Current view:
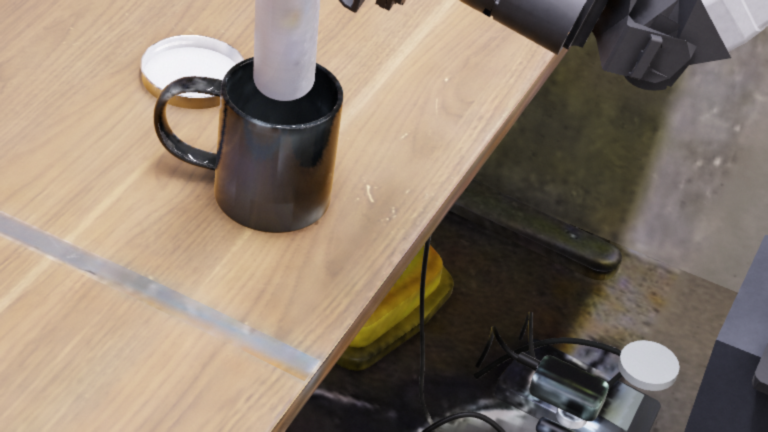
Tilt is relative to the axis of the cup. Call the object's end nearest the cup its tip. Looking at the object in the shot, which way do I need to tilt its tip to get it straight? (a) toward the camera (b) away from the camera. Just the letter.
a

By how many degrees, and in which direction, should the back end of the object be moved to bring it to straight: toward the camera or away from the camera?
14°, away from the camera

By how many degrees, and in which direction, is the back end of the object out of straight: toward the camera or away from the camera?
14°, toward the camera

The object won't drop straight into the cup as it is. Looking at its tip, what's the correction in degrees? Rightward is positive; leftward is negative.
-2°
